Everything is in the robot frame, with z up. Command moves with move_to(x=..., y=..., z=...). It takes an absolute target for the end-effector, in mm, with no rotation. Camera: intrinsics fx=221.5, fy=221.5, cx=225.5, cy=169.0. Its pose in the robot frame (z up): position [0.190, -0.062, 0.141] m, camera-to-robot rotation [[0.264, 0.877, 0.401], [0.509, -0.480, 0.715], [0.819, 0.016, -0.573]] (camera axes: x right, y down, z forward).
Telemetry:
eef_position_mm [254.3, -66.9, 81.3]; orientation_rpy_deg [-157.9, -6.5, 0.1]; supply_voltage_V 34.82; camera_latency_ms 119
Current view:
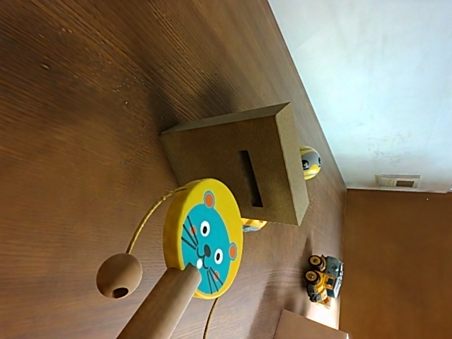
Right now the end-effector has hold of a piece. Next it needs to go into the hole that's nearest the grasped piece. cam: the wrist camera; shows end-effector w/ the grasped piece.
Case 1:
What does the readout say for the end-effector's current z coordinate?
81.3 mm
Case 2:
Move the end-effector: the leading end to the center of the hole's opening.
move_to(x=257.0, y=-39.0, z=79.3)
